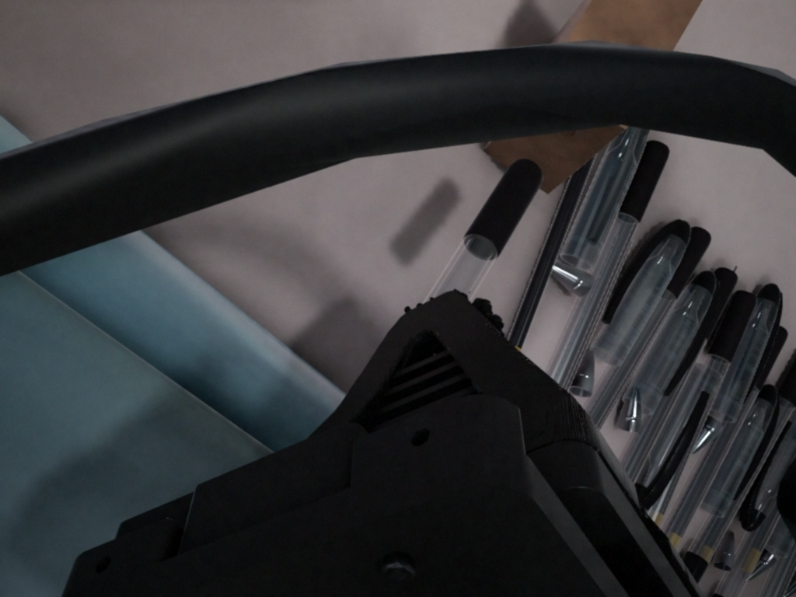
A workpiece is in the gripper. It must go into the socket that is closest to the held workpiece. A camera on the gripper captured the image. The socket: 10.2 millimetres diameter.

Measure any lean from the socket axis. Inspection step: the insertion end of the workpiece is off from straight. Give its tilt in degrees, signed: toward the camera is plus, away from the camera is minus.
-16.5°
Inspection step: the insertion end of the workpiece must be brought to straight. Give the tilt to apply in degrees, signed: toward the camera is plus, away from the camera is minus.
16.5°
